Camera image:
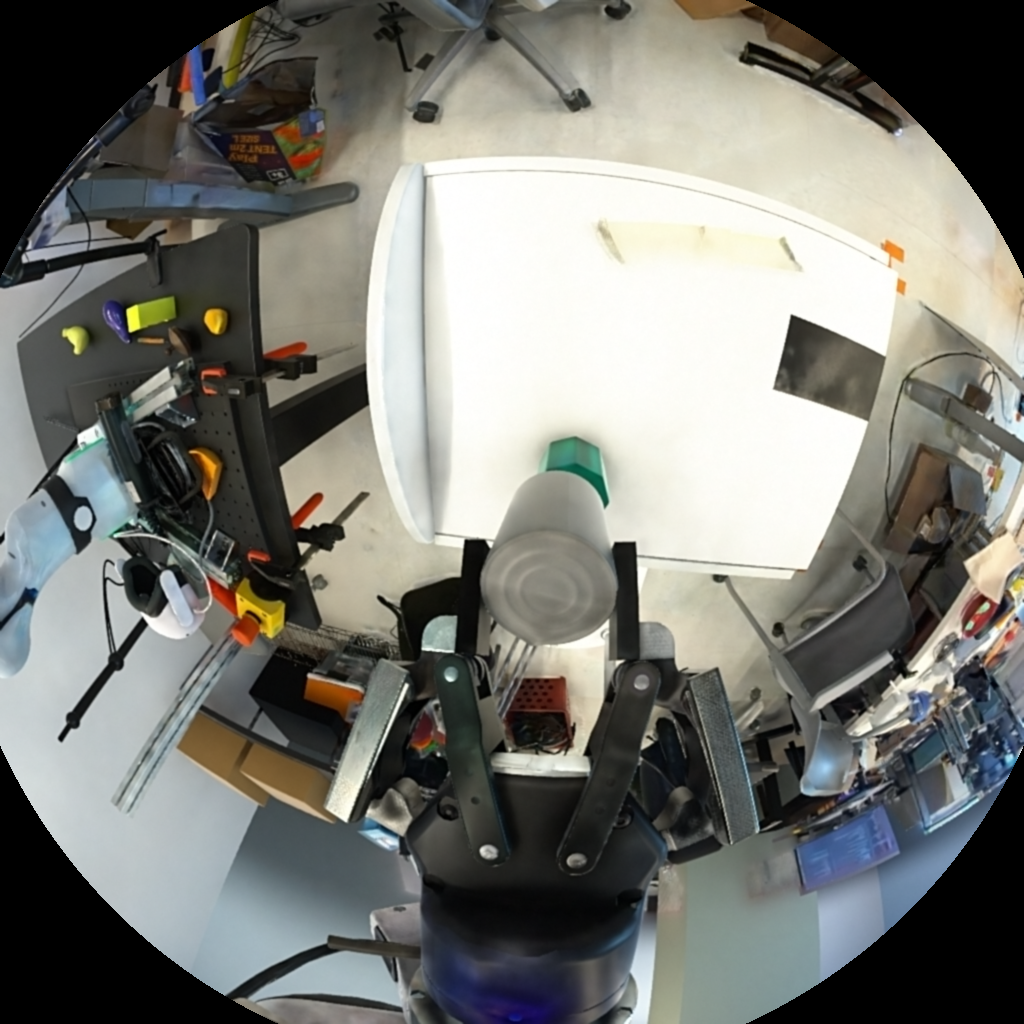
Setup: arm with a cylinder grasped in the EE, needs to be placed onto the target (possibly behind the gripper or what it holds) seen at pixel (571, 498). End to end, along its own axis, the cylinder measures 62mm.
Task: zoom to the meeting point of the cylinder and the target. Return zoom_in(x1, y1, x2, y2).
zoom_in(380, 380, 700, 700)
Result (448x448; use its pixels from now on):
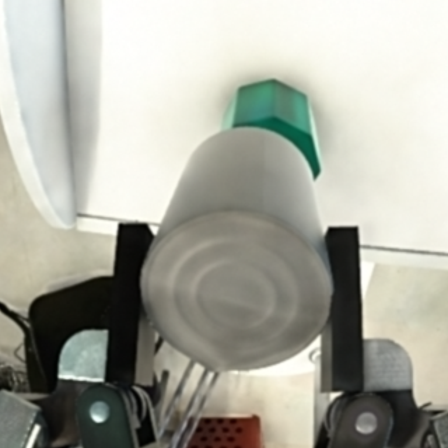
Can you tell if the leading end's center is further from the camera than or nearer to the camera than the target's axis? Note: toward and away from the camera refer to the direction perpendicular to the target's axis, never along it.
Nearer
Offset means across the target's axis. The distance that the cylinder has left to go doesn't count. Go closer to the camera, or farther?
Farther.
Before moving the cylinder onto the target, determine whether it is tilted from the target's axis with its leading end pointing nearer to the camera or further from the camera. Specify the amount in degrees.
Further, 9 degrees
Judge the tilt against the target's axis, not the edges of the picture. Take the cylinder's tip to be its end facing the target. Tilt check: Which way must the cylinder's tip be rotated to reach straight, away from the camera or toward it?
The tip must be rotated 9° toward the camera.
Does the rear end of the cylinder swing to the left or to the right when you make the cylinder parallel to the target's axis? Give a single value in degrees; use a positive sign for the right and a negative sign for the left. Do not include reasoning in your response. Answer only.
0
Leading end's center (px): (247, 190)
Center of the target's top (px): (267, 166)
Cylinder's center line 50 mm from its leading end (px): (238, 271)
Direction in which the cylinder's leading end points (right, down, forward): [0.14, -0.38, 0.91]
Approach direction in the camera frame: [0.15, -0.52, 0.84]
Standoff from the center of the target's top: 30.9 mm
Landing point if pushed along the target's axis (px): (251, 145)
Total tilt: 9 degrees
